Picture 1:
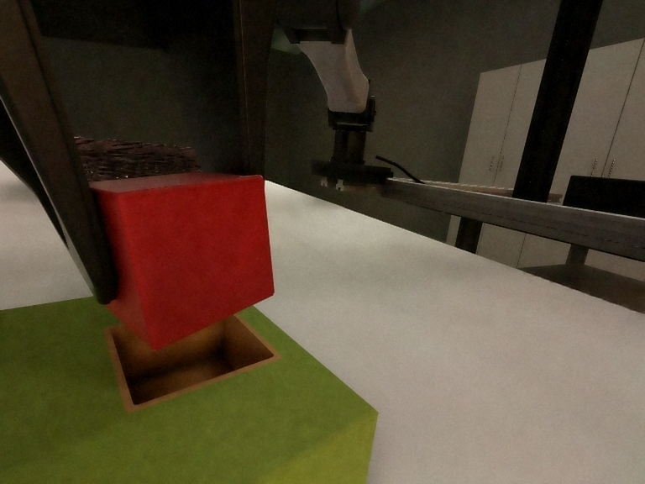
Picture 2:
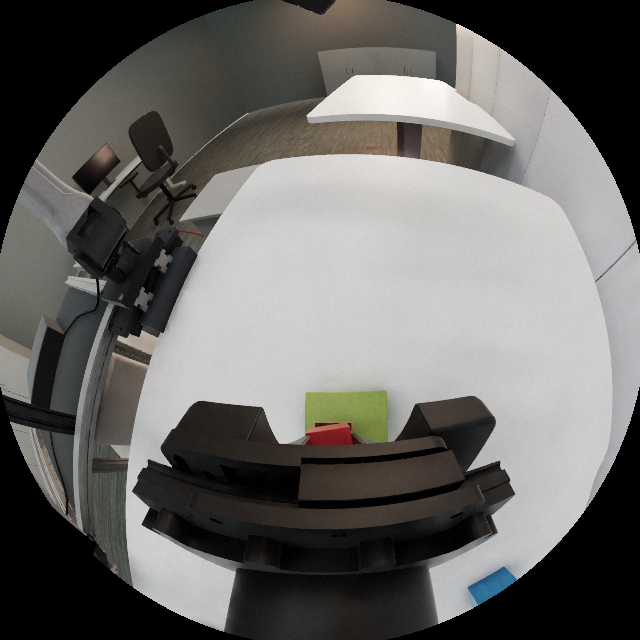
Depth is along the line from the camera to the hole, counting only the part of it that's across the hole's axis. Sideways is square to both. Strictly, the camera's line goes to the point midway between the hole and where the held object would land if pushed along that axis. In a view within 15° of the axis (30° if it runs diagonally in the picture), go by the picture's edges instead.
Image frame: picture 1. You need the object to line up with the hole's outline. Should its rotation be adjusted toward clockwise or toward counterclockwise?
It should be adjusted toward clockwise.

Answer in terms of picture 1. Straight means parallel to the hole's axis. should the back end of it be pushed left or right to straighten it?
right
